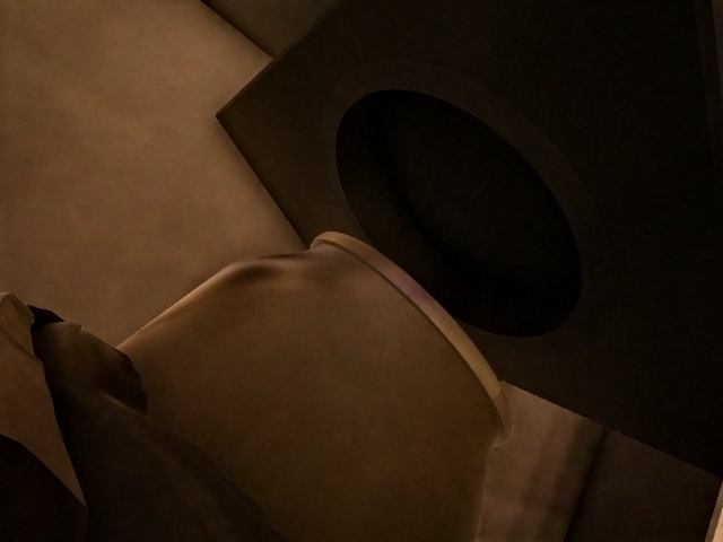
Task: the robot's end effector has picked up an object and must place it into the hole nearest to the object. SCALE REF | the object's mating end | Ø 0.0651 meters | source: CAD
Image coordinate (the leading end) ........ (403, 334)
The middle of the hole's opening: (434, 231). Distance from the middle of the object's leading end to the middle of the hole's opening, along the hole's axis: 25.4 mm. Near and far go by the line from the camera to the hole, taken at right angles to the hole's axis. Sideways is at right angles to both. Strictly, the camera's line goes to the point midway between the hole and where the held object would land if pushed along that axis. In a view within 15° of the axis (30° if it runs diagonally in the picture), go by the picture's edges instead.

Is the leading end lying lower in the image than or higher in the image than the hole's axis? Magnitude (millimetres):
12 mm lower
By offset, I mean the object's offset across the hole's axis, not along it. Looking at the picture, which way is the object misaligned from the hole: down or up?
Down
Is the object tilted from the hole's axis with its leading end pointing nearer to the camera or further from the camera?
Nearer
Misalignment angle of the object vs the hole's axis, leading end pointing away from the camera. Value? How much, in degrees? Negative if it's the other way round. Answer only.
-2
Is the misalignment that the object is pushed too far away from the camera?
No
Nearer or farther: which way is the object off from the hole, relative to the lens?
Nearer
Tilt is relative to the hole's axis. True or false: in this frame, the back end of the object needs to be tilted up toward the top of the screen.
False
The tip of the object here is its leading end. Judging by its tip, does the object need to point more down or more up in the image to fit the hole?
up
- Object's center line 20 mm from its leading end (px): (332, 401)
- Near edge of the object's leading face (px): (447, 308)
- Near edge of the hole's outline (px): (507, 141)
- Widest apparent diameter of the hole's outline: 303 px
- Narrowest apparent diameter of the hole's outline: 171 px
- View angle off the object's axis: 75°
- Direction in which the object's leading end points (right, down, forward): [0.73, -0.61, 0.29]
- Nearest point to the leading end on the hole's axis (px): (362, 299)
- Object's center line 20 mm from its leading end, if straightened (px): (335, 405)
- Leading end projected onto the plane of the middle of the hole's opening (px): (475, 259)
